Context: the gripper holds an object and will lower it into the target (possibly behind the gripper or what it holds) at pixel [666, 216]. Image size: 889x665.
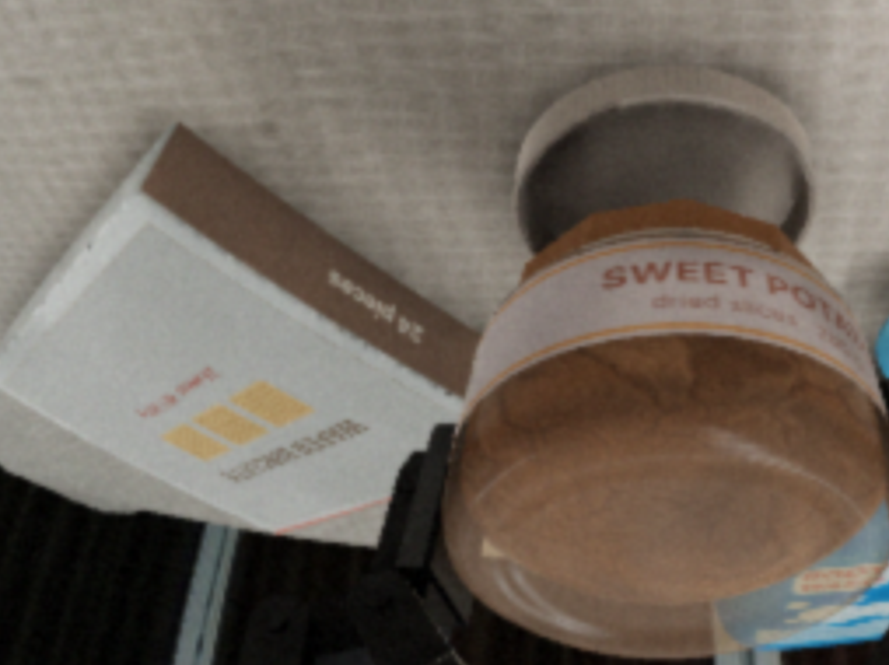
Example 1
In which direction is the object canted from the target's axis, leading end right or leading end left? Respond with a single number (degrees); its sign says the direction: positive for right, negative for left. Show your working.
Leading end at (670, 338)
50 mm back along its center line: (673, 516)
If it were straight, that would be at (676, 543)
The difference has a component of 2.4 px left
At about 5.29 px/mm, that's 2.4 / 5.29 = 0.5 mm
Its back end leans asin(0.5 / 50) = 1° that way, so its leading end points right
Answer: 1

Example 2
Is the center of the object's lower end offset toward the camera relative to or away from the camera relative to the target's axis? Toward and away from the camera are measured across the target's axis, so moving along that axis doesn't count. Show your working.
Leading end at (670, 338), target at (666, 216)
Gap along the axis ≈ 42.0 mm
Pushed straight in, it lands at (664, 207)
Its miss has a component of 8.6 px toward the camera
Scale that way ≈ 2.59 px/mm
Offset = 8.6 / 2.59 = 3.3 mm
Answer: toward

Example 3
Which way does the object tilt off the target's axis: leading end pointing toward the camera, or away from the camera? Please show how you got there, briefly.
If it were straight, the object would be seen about 55° from end-on
It's seen about 42° from end-on
Its back end leans 55 - 42 = 13° toward the camera, so its leading end points away from the camera
Answer: away

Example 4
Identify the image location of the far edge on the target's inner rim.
(670, 303)

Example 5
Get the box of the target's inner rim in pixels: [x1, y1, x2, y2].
[523, 103, 809, 303]

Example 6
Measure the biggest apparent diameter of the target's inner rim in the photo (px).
287

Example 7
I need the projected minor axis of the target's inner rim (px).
200

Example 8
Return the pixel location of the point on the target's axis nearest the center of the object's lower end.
(672, 346)

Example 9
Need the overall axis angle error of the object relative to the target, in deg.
13
